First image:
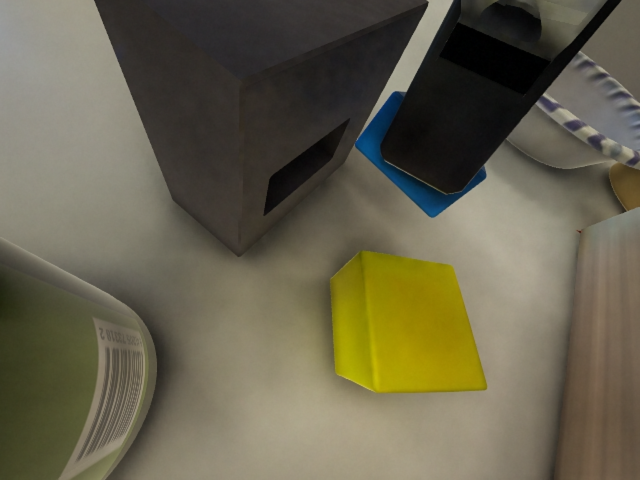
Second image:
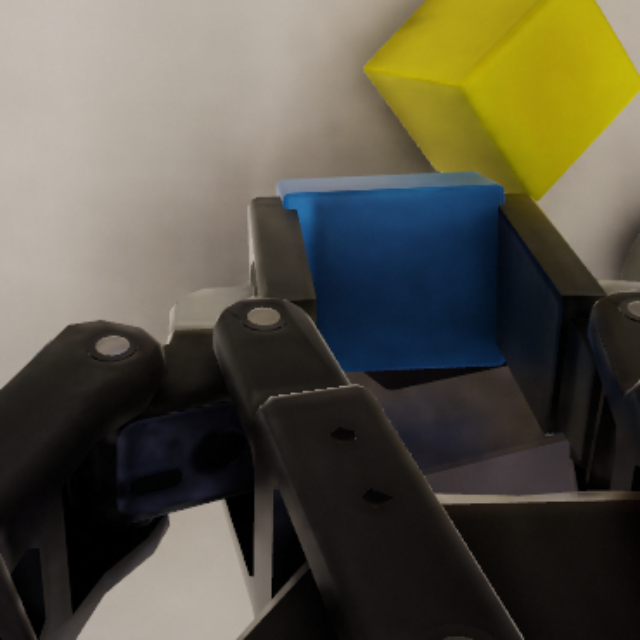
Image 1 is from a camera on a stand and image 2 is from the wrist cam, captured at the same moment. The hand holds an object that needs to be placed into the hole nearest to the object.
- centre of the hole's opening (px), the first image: (308, 166)
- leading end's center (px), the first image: (388, 114)
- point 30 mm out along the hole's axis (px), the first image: (382, 227)
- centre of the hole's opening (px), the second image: (451, 352)
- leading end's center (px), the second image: (388, 355)
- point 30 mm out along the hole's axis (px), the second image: (451, 199)
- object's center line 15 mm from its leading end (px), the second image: (386, 268)
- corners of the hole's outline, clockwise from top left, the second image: (337, 352), (506, 319), (569, 352), (388, 391)
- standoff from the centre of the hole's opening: 9.4 mm
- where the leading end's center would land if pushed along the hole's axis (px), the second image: (389, 408)
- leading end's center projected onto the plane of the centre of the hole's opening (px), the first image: (364, 96)
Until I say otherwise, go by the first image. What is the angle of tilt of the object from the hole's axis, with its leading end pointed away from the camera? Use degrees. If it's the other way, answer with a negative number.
-1.0
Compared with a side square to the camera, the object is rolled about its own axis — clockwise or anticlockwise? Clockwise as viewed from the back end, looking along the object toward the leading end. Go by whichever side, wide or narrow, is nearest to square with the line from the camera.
anticlockwise
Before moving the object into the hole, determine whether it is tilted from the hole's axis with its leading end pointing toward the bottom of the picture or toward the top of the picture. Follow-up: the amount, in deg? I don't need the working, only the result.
4.3 deg up
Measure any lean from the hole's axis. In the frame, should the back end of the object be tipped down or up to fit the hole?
up
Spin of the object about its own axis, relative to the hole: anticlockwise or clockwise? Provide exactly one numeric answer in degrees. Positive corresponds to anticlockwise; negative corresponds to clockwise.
-19.4
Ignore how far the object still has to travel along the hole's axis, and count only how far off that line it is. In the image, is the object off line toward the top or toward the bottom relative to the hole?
Toward the top
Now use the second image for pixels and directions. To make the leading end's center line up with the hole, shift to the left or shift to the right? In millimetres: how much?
11.0 mm right
